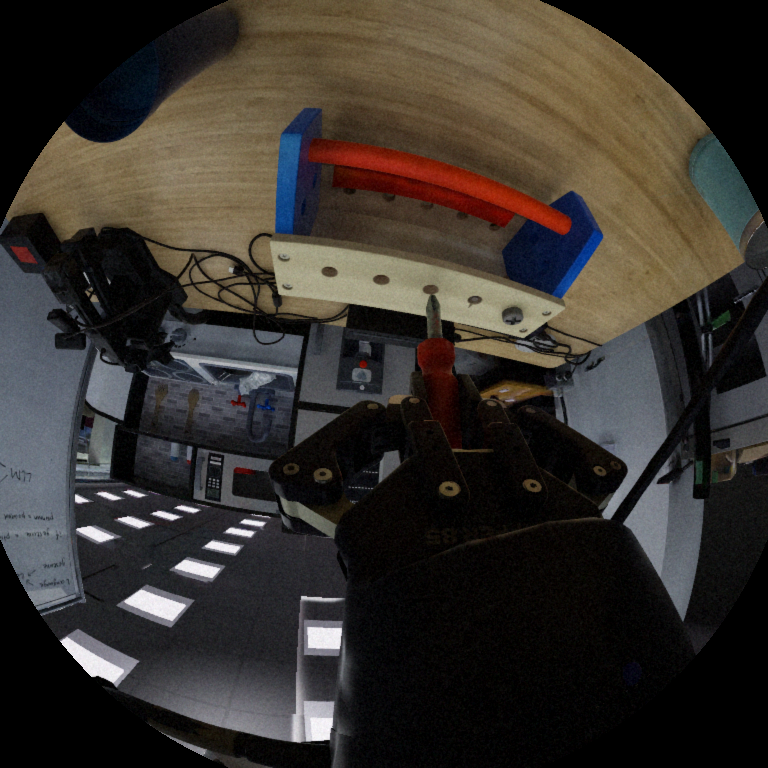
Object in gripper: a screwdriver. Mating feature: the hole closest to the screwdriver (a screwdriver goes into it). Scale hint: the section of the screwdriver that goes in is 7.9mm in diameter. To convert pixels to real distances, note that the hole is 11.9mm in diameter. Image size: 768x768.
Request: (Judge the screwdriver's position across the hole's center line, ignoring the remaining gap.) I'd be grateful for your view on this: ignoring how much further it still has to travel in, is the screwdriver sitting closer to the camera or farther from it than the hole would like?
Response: closer
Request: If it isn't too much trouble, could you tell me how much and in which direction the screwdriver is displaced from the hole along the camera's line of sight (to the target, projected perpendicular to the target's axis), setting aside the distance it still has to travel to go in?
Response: 3.8 mm toward the camera
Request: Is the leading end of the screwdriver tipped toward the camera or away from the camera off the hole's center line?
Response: away
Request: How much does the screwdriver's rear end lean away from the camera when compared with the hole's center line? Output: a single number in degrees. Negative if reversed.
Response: -13
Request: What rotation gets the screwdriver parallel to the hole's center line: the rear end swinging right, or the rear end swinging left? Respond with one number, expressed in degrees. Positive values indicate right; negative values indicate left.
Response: -2
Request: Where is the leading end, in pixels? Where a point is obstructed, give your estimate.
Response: [432, 296]
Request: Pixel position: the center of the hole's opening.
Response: [430, 289]
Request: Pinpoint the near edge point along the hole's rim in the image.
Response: [430, 285]
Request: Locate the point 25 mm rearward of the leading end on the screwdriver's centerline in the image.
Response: [433, 319]
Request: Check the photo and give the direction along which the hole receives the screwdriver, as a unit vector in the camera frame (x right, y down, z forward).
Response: [0.06, -0.95, 0.30]
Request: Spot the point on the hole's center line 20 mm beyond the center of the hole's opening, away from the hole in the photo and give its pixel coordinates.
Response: [431, 310]
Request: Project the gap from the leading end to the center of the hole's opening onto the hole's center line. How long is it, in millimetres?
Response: 9.0 mm
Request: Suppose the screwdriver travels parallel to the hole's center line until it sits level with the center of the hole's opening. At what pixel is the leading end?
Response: [431, 287]
